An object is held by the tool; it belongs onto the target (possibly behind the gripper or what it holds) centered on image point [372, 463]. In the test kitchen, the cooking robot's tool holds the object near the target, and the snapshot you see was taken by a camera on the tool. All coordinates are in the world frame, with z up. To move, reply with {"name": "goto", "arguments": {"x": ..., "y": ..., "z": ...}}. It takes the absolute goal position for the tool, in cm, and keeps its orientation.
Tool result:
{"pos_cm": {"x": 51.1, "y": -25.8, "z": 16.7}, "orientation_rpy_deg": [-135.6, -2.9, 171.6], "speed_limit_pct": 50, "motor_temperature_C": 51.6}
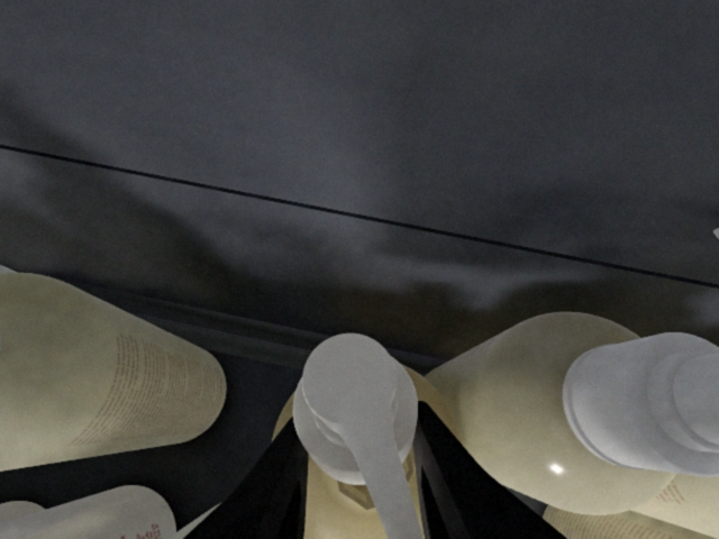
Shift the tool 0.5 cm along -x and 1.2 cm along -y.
{"name": "goto", "arguments": {"x": 50.6, "y": -27.0, "z": 16.7}}
